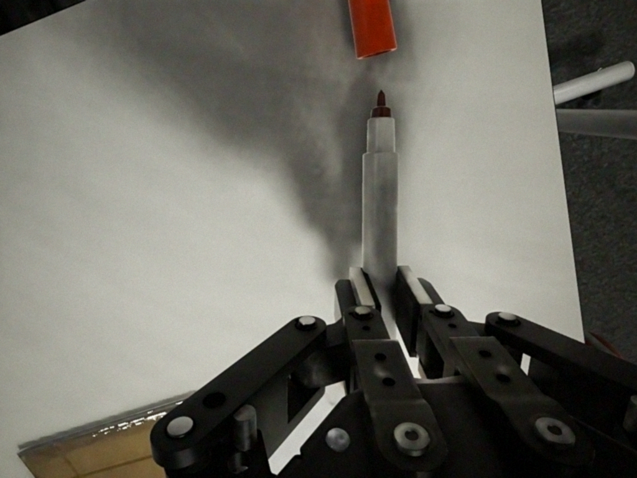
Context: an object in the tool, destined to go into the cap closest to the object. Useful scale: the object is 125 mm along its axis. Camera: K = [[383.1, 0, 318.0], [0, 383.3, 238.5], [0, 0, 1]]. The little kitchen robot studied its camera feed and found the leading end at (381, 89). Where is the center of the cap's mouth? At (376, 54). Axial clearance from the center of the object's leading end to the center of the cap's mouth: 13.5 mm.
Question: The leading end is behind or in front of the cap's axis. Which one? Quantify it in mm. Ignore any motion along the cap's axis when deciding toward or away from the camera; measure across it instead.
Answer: Hard to tell from this view: probably between 11 mm in front and 11 mm behind. I'd look again from closer, or from another side.
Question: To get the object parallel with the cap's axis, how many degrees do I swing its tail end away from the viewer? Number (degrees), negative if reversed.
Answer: 15
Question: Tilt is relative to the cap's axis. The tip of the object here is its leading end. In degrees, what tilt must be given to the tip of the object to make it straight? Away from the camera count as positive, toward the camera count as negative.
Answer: -15°
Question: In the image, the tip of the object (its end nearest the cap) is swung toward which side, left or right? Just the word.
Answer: right
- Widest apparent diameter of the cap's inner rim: 31 px
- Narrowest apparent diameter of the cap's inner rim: 2 px
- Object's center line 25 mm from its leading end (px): (380, 151)
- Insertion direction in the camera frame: [-0.22, -0.92, -0.33]
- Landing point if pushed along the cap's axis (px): (375, 53)
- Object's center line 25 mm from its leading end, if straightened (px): (391, 149)
